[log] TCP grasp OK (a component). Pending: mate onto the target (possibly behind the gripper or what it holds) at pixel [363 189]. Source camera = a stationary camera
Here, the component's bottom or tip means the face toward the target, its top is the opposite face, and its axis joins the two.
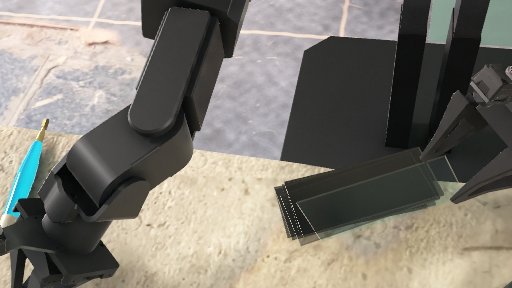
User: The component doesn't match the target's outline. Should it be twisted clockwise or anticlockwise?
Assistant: anticlockwise

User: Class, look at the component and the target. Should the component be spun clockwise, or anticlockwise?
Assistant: anticlockwise

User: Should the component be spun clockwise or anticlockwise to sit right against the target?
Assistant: anticlockwise

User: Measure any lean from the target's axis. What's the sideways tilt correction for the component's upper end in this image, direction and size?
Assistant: Right, 5°

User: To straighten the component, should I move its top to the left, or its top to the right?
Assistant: Top to the right

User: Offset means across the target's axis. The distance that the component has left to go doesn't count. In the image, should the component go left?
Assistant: Yes

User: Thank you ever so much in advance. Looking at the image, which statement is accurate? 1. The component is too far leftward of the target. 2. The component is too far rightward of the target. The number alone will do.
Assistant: 2

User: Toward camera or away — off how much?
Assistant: 20 mm toward the camera.

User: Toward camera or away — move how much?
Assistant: 20 mm away from the camera.

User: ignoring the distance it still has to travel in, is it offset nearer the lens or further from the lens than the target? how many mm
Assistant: nearer the lens, 20 mm

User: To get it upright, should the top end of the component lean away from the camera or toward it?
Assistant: away

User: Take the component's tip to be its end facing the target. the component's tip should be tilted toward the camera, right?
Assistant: yes
